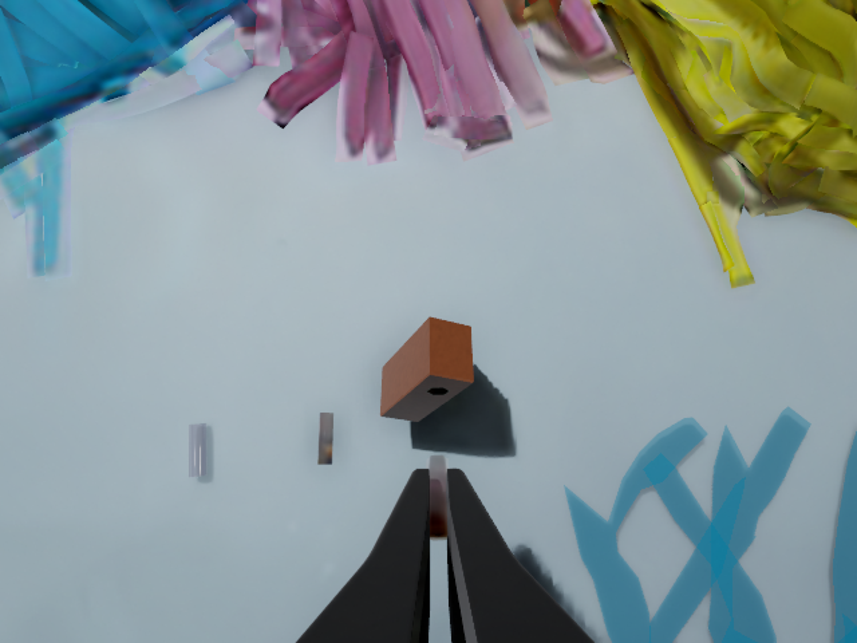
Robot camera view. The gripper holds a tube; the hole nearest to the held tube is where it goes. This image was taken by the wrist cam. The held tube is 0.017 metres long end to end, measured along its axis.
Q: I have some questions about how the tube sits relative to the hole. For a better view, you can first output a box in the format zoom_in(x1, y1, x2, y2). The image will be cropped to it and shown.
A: zoom_in(270, 280, 590, 600)
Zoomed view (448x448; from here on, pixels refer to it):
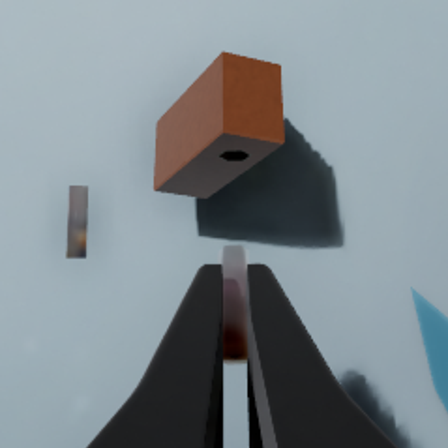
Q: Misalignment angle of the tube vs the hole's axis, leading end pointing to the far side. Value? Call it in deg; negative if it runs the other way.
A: 12
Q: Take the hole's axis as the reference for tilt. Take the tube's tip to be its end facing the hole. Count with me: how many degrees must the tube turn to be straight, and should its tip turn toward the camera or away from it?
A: 12 degrees, toward the camera.
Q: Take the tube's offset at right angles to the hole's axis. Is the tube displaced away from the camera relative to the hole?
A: No
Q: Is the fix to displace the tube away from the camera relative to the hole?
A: Yes
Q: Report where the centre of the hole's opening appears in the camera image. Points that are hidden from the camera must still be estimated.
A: [234, 155]
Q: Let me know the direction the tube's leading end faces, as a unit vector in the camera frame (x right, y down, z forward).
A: [0.00, -0.75, 0.66]
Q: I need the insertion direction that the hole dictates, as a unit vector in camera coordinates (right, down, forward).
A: [0.00, -0.87, 0.49]
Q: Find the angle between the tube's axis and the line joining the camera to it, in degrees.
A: 64°
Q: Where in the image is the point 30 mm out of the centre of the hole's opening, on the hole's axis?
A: [236, 327]
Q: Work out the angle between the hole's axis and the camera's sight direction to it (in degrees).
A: 68°
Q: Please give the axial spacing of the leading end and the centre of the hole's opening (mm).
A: 20 mm
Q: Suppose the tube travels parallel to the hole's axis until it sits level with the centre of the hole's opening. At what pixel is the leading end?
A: [232, 139]
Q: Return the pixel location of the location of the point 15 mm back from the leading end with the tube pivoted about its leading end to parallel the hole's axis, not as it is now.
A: [234, 351]
